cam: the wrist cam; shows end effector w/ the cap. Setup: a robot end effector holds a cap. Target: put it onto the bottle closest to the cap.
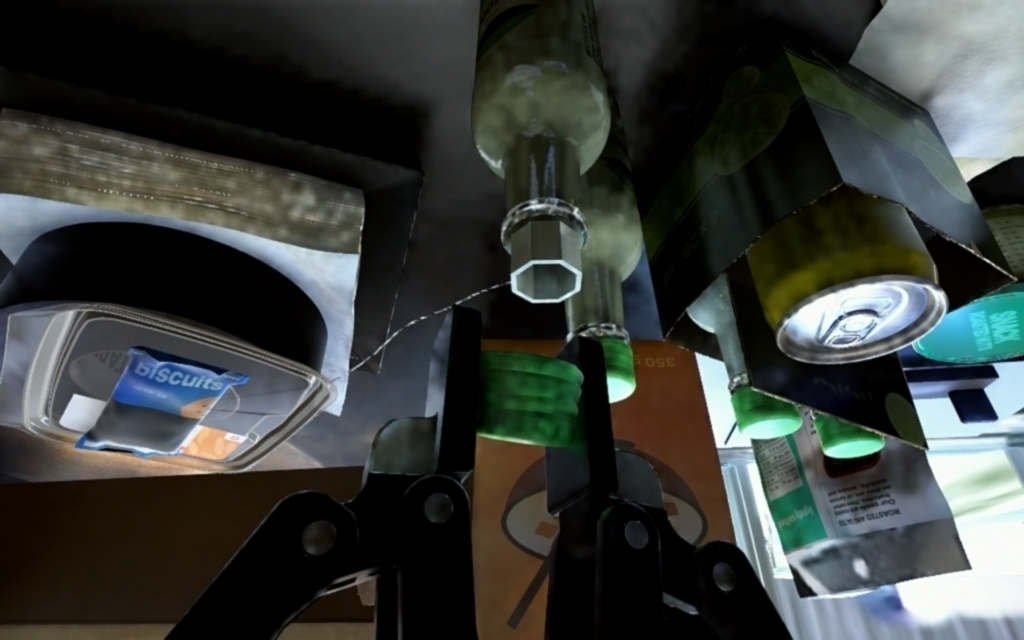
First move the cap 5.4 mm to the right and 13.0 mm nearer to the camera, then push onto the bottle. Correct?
No. That move goes the wrong way. Tilt the cap's rear end 9° to the right and 19° nearer to the camera, pivoting on its leading end. Move the cap 5.4 mm to the right and 13.0 mm further from the camera. Then push it straight on.
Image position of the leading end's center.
(526, 361)
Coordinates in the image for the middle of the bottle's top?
(546, 282)
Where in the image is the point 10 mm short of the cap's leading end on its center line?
(519, 406)
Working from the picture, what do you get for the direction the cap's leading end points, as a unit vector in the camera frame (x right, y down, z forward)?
[0.15, -0.96, 0.23]
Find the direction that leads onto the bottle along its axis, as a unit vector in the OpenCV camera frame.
[0.01, -0.84, 0.54]
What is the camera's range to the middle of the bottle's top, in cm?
14.7 cm
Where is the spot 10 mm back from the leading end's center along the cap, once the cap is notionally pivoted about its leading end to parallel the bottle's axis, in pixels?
(526, 402)
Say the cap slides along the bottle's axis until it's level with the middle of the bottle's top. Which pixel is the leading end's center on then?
(525, 252)
